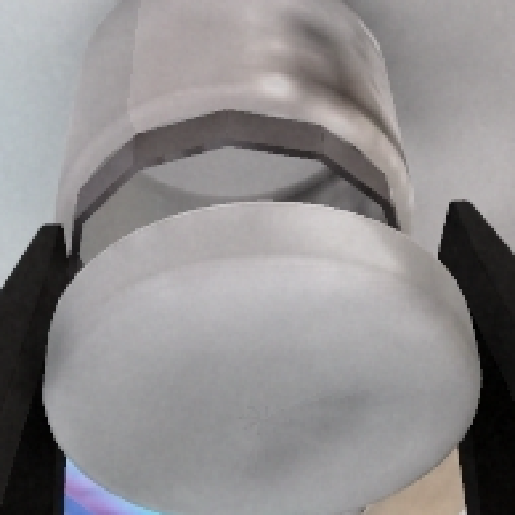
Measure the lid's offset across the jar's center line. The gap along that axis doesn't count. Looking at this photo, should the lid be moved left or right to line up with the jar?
It should be moved left.
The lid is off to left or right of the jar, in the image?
Right
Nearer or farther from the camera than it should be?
nearer
